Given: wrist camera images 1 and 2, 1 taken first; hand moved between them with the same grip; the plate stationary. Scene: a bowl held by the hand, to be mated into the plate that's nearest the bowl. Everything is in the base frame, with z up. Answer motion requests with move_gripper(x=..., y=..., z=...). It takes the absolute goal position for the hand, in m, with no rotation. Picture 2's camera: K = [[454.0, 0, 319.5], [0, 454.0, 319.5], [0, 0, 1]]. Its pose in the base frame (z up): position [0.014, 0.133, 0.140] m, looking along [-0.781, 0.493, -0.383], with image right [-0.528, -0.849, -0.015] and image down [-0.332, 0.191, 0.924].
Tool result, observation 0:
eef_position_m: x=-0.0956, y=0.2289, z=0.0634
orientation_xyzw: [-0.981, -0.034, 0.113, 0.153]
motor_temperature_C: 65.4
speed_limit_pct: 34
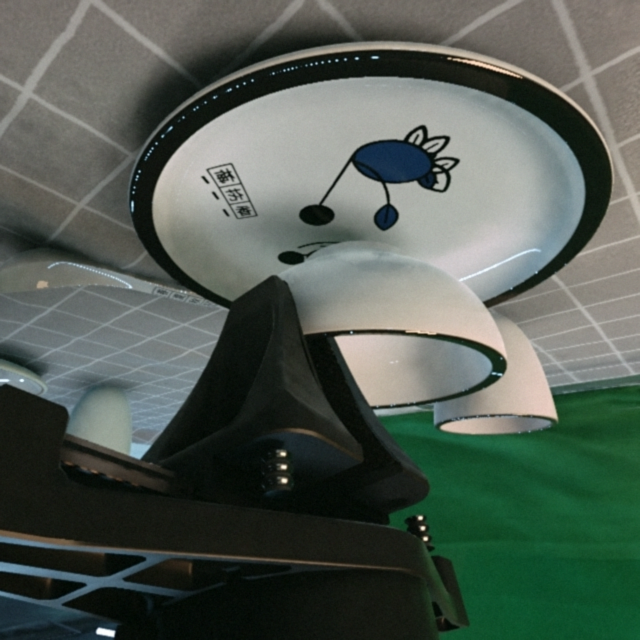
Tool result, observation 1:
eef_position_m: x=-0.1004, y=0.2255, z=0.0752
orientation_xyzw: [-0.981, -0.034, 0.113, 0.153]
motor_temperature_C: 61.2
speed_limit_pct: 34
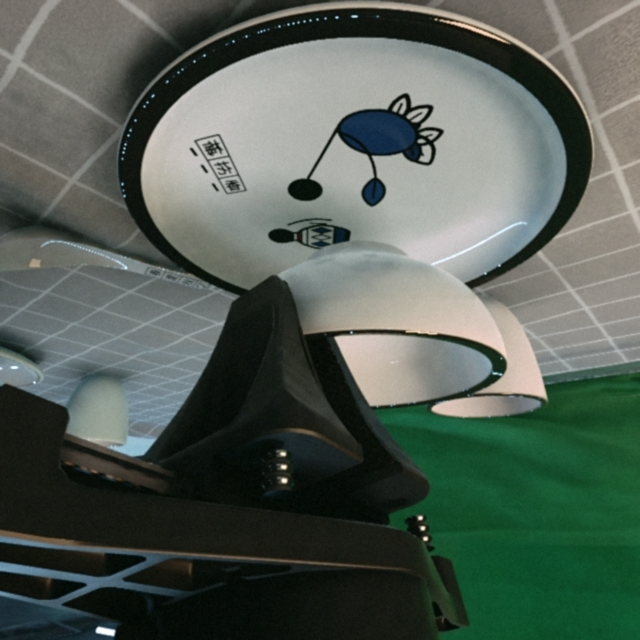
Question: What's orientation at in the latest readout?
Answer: [-0.981, -0.034, 0.113, 0.153]
